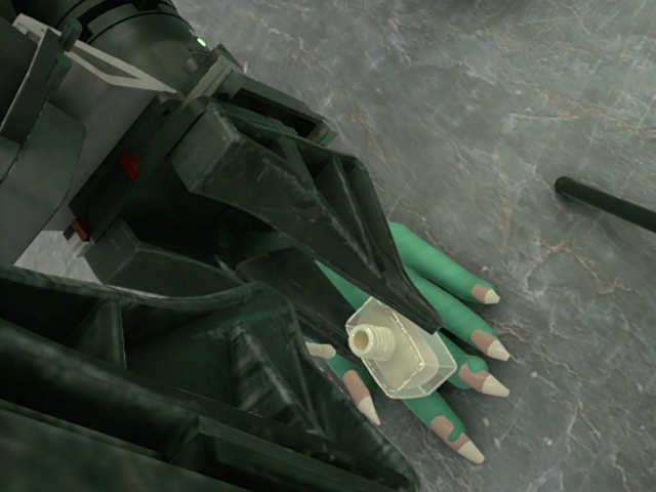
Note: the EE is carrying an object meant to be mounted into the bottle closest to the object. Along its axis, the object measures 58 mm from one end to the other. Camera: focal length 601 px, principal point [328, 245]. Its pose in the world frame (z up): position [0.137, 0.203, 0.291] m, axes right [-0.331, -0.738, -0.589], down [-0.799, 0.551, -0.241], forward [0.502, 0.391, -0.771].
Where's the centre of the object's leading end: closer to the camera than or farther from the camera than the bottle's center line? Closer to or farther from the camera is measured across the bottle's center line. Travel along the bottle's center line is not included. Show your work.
Leading end at [333, 352], bottle at [360, 339]
Gap along the axis ≈ 10.5 mm
Pushed straight in, it lands at [350, 355]
Its miss has a component of 7.0 px farther from the camera
Scale that way ≈ 2.35 px/mm
Offset = 7.0 / 2.35 = 3.0 mm
=> Farther
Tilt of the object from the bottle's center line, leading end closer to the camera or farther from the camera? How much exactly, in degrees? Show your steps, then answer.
If it were straight, the object would be seen about 36° from end-on
It's seen about 35° from end-on
Its rear end leans 36 - 35 = 1° closer to the camera, so its leading end points farther from the camera
=> 1° farther
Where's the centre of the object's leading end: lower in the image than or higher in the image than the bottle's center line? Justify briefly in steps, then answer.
Leading end at [333, 352], bottle at [360, 339]
Gap along the axis ≈ 10.5 mm
Pushed straight in, it lands at [350, 355]
Its miss has a component of 17.2 px down in the image
Scale that way ≈ 2.87 px/mm
Offset = 17.2 / 2.87 = 6.0 mm
=> Lower
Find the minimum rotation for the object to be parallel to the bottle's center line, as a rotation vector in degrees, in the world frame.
[-1, 1, 0]
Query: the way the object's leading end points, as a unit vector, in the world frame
[0.02, 0.01, -1.00]
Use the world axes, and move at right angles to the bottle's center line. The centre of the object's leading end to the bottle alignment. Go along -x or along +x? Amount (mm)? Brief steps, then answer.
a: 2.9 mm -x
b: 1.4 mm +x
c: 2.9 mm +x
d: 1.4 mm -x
Move down in the image ≈ -6.0 mm, along [-0.79, 0.61, 0.00]
Move farther from the camera ≈ -3.0 mm, along [0.61, 0.79, 0.00]
x: -6.0 × -0.79 + -3.0 × 0.61 = 2.9 mm
=> c
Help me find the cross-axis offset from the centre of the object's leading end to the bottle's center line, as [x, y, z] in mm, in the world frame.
[2.9, -6.0, 0.0]
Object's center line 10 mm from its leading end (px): [315, 349]
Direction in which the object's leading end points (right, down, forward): [0.57, 0.23, 0.79]
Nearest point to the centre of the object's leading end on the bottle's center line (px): [343, 336]
